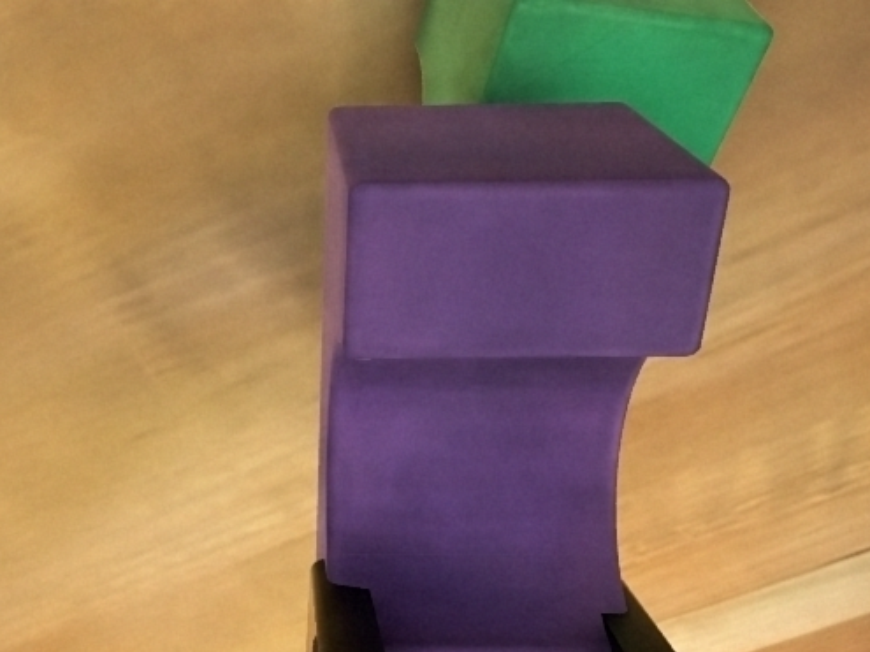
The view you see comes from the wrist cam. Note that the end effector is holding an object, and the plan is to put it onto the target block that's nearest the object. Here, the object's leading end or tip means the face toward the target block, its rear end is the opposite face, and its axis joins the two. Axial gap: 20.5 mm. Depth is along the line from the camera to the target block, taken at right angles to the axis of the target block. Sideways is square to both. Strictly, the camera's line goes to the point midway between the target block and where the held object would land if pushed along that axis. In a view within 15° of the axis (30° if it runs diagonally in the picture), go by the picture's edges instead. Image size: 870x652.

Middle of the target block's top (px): x=552, y=257
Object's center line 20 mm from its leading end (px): x=476, y=441
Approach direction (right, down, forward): [-0.08, -0.71, 0.70]
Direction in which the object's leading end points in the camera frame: [0.03, -0.49, 0.87]
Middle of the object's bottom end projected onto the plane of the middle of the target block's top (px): x=424, y=291
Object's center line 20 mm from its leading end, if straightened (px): x=488, y=476
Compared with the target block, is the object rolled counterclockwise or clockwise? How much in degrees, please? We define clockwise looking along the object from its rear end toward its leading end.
9.6 degrees counterclockwise
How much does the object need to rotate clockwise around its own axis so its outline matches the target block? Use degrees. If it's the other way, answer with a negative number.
9.6
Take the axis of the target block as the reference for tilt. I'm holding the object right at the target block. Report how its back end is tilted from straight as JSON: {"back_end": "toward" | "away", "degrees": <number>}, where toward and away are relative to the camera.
{"back_end": "toward", "degrees": 17.2}
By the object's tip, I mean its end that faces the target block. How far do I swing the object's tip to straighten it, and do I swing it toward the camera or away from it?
17.2°, toward the camera
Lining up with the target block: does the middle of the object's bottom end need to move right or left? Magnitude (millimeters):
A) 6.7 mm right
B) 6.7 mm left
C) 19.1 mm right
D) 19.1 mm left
C
